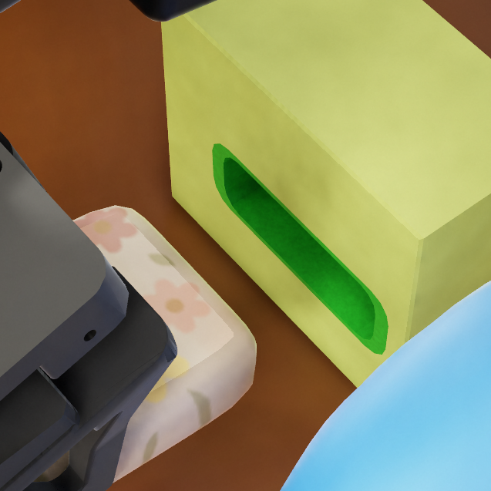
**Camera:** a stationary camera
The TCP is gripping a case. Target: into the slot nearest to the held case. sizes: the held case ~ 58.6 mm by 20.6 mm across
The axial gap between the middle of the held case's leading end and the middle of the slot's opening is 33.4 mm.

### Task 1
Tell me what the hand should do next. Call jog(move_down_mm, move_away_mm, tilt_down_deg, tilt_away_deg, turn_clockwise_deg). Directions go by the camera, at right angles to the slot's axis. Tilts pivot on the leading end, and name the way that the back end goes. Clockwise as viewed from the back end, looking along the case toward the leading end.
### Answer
jog(5.4, 15.2, 3, 7, 0)

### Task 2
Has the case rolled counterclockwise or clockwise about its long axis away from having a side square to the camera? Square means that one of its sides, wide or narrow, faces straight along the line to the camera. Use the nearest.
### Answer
Counterclockwise
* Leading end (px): [195, 287]
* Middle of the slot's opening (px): [296, 247]
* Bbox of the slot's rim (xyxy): [223, 148, 376, 348]
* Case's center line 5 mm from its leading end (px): [178, 296]
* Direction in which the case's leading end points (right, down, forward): [0.78, -0.45, 0.45]
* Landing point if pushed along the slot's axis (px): [304, 216]
